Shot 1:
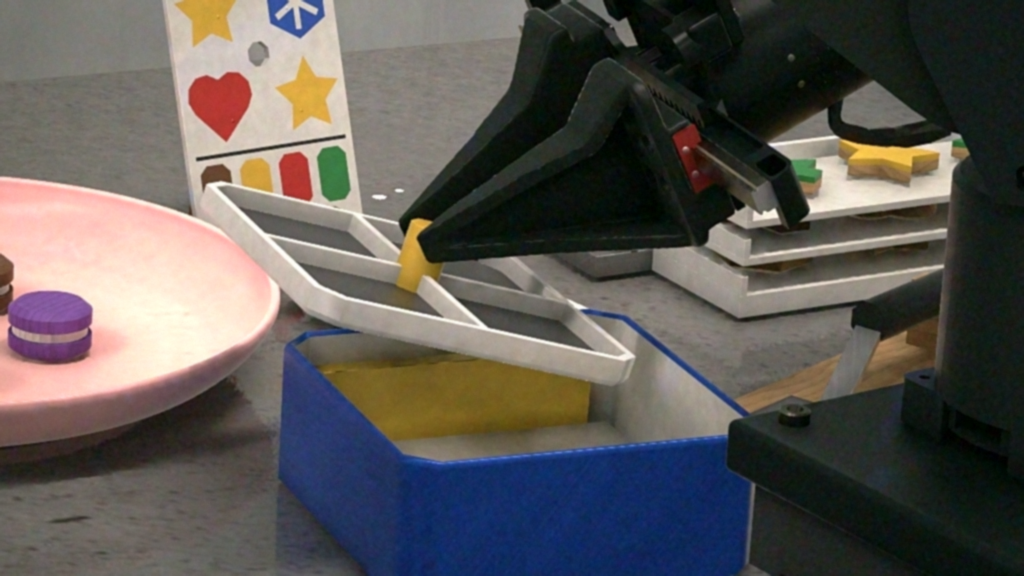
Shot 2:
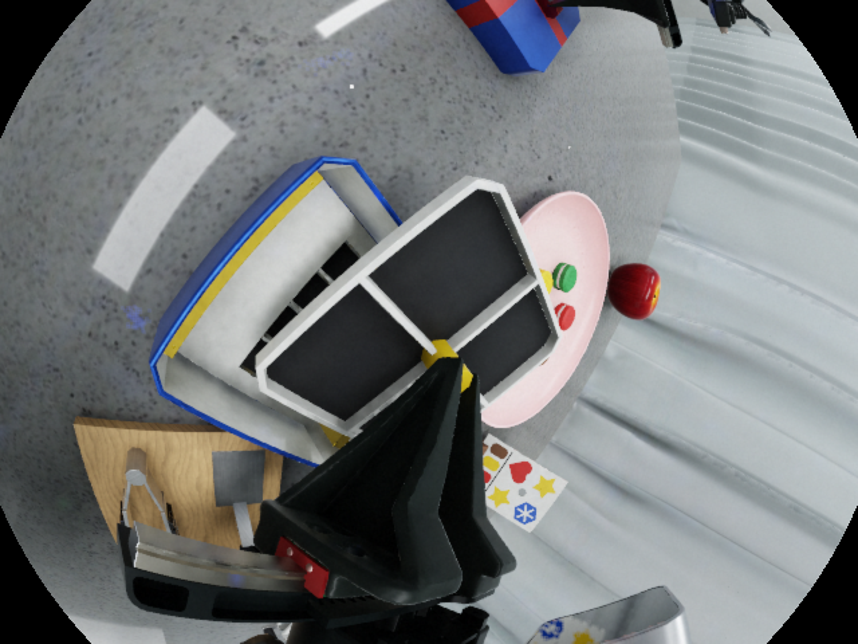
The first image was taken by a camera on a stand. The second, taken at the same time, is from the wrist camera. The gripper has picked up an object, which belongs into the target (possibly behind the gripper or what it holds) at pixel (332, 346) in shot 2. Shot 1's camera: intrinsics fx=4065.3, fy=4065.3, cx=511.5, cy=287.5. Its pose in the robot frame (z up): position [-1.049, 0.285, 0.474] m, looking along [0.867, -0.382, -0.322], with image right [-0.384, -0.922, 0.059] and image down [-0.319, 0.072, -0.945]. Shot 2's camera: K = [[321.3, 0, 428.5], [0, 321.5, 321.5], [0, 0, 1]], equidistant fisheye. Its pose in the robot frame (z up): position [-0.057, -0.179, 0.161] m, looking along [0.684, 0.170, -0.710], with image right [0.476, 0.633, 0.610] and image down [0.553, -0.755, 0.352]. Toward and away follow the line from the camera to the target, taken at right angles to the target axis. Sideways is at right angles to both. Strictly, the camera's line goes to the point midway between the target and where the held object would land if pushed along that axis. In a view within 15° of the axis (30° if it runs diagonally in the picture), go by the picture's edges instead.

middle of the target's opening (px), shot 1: (519, 381)
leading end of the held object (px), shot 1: (409, 295)
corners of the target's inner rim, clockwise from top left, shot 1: (282, 334), (613, 308), (767, 430), (414, 464)
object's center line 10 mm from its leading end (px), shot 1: (419, 265)
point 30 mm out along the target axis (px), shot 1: (525, 289)
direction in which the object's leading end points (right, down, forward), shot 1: [-0.32, 0.92, 0.21]
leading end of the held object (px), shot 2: (433, 348)
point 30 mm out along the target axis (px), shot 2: (365, 381)
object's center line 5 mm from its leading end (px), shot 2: (437, 355)
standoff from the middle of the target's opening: 21.2 mm
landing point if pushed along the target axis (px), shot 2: (405, 329)
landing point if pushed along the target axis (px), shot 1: (405, 360)

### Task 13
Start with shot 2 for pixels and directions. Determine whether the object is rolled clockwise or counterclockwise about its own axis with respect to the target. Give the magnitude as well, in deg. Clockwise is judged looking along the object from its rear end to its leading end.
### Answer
counterclockwise, 1 degree

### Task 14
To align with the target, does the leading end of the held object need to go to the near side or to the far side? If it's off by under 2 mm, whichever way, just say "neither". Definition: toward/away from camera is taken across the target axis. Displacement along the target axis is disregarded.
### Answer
near side

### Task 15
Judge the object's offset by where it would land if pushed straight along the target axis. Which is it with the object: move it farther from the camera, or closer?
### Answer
Move it closer to the camera, 26.3 mm.

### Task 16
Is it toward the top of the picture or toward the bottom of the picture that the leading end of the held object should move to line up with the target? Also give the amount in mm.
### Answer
down, 26.8 mm

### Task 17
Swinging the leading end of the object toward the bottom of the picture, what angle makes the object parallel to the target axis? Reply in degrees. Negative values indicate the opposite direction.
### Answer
16

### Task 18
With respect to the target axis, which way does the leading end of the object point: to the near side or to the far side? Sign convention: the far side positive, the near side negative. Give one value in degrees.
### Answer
1

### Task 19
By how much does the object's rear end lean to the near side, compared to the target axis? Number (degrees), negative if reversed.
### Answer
1
